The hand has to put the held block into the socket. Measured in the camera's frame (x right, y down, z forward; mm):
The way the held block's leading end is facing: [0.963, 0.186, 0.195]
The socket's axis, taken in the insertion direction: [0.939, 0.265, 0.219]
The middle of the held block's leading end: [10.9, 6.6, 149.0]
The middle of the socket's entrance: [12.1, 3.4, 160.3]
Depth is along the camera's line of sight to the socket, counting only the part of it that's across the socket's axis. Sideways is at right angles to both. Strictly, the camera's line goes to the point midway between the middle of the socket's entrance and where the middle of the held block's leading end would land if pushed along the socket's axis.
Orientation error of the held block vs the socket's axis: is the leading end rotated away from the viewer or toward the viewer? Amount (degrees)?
1° toward
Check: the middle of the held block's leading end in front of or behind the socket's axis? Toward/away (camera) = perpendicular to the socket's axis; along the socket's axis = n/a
in front
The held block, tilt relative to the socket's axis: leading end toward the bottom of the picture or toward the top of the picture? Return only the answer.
up
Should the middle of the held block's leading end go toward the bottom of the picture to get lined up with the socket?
no
